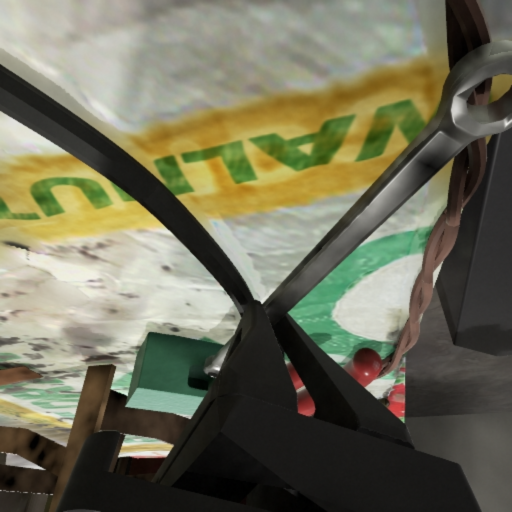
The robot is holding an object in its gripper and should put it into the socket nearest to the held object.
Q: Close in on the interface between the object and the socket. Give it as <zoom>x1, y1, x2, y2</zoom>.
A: <zoom>180, 320, 280, 420</zoom>
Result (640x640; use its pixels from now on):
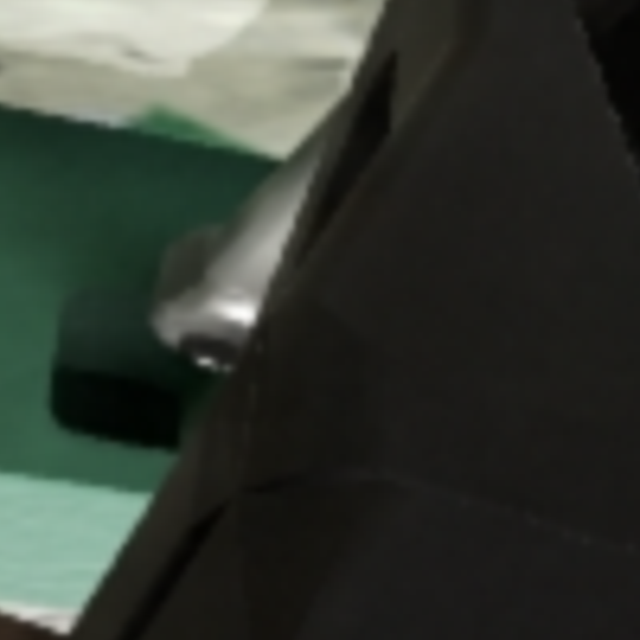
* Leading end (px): (208, 326)
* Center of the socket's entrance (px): (159, 370)
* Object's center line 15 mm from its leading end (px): (264, 270)
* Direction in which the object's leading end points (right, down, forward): [-0.41, 0.54, 0.73]
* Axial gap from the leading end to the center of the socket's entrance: 2.6 mm
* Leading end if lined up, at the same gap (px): (168, 362)
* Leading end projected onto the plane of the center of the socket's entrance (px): (198, 335)
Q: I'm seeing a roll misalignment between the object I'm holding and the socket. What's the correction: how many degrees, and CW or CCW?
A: 10° CCW
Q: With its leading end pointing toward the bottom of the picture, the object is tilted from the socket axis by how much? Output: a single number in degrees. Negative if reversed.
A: +1
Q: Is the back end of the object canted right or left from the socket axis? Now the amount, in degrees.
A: 0°
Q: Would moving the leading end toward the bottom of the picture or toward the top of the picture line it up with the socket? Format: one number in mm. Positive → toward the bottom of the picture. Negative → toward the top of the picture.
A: +3.7
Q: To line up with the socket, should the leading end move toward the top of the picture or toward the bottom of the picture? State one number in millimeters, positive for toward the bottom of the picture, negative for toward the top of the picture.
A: +3.7
